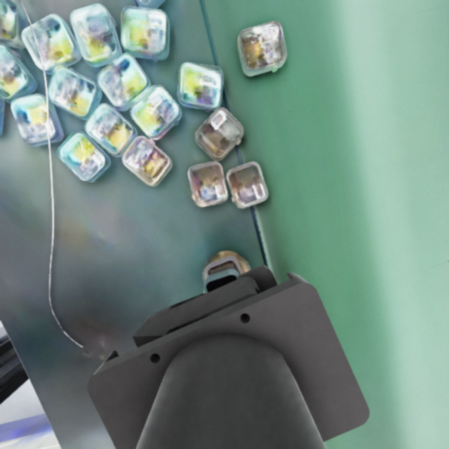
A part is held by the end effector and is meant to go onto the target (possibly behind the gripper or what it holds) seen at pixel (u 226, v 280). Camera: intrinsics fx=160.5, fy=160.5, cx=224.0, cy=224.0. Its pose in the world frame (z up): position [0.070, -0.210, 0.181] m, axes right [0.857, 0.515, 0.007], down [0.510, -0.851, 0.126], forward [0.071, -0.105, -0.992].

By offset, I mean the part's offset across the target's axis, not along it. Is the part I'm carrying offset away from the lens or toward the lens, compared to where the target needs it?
It's offset away from the lens.
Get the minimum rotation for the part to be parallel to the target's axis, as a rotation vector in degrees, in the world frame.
[0, -2, 0]
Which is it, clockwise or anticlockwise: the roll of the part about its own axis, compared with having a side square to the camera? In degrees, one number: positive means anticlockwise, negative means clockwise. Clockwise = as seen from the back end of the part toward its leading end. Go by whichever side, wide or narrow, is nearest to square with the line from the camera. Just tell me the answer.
14
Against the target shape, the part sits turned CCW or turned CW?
CW
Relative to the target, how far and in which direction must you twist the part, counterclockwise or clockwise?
Twist it 6° counterclockwise.
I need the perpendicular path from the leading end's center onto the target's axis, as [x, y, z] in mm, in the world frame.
[-2.5, 6.4, 0.0]
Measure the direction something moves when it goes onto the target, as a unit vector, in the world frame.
[0.00, 0.00, -1.00]
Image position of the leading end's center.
[225, 290]
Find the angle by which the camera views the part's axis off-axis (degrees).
31
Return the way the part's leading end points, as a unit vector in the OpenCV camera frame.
[-0.03, -0.15, 0.99]
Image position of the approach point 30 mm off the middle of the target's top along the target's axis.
[227, 295]
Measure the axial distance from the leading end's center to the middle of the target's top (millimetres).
9
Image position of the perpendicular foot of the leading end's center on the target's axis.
[227, 284]
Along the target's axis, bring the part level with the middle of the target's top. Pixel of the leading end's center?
[225, 285]
